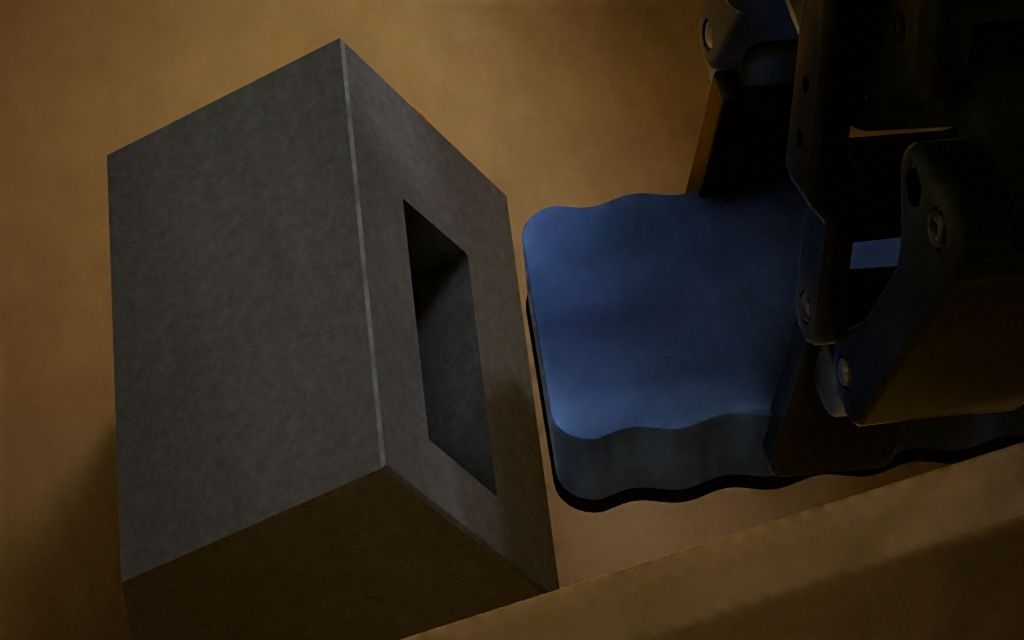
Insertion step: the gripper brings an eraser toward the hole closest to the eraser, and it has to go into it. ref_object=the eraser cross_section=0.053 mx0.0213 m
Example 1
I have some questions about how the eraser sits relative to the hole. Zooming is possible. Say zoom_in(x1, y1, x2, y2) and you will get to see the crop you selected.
zoom_in(330, 10, 960, 640)
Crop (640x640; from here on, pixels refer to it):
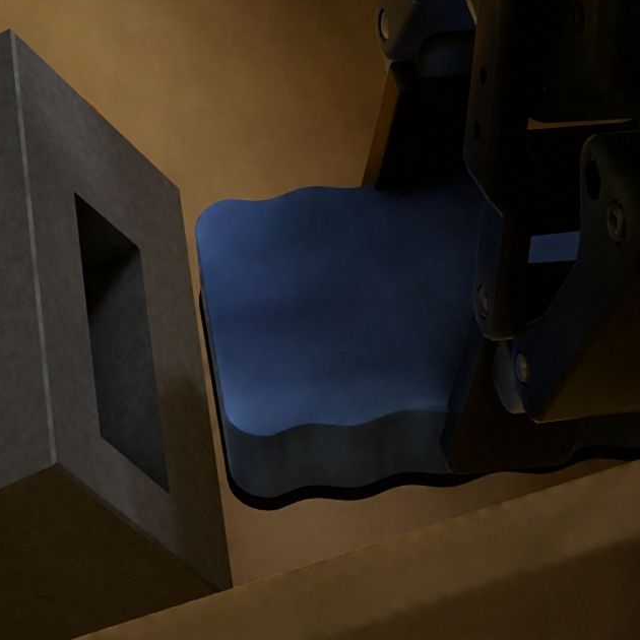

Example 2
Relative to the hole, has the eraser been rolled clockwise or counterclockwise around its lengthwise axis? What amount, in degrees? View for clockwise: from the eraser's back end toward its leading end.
1 degree clockwise

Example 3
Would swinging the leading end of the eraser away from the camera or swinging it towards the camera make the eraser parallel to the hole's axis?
away

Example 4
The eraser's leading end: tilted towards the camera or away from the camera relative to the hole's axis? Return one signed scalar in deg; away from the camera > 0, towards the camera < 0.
-23

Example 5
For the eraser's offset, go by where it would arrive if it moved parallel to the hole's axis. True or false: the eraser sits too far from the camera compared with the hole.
False

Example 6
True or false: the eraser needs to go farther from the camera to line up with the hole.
True

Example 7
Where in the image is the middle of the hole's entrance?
(121, 339)

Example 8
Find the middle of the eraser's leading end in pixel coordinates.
(209, 357)

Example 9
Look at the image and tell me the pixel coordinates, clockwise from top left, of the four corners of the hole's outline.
(73, 188), (139, 248), (170, 494), (100, 439)

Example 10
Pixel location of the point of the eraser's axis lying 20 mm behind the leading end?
(325, 341)

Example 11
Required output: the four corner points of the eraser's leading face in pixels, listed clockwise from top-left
(188, 215), (223, 429), (230, 502), (196, 291)

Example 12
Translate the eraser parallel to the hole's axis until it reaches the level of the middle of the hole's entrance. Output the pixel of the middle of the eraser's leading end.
(136, 389)
